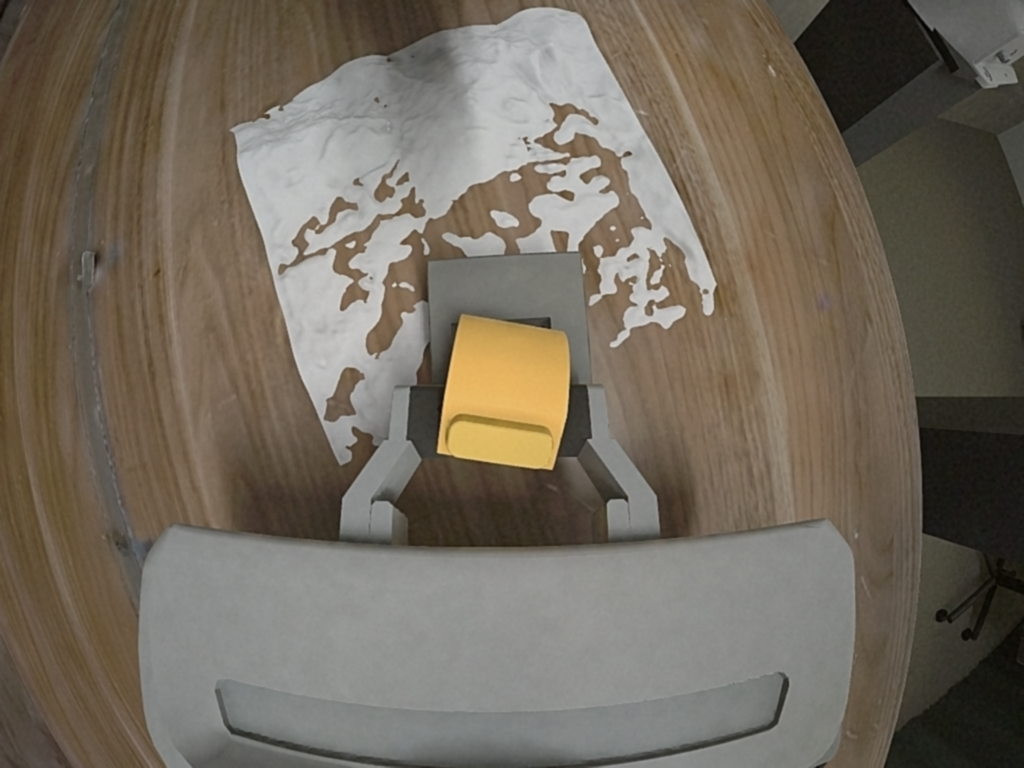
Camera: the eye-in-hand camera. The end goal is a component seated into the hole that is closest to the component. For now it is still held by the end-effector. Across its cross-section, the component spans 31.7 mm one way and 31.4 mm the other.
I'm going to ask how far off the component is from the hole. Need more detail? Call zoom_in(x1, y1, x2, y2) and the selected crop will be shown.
zoom_in(410, 270, 610, 470)
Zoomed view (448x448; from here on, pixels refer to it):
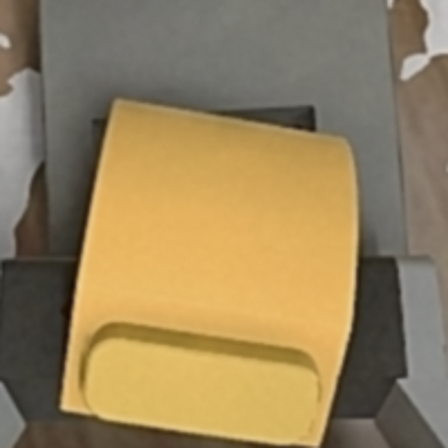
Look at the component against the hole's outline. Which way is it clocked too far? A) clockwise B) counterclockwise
A
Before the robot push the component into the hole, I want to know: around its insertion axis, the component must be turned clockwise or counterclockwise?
Counterclockwise
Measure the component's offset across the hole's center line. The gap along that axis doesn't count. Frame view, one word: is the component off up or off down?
down
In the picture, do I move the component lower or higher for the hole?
Move it higher in the picture.
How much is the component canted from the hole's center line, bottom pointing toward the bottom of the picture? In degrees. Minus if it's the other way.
-23
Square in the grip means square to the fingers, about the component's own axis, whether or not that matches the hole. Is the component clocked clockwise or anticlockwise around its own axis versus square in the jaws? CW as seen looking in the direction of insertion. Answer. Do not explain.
Clockwise
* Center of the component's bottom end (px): [210, 225]
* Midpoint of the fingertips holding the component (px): [198, 266]
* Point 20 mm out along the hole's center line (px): [211, 214]
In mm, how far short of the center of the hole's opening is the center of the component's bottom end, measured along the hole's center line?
Unclear when looking along the axis: probably 3 to 19 mm. A side view would settle it.
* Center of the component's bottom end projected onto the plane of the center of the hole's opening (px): [210, 228]
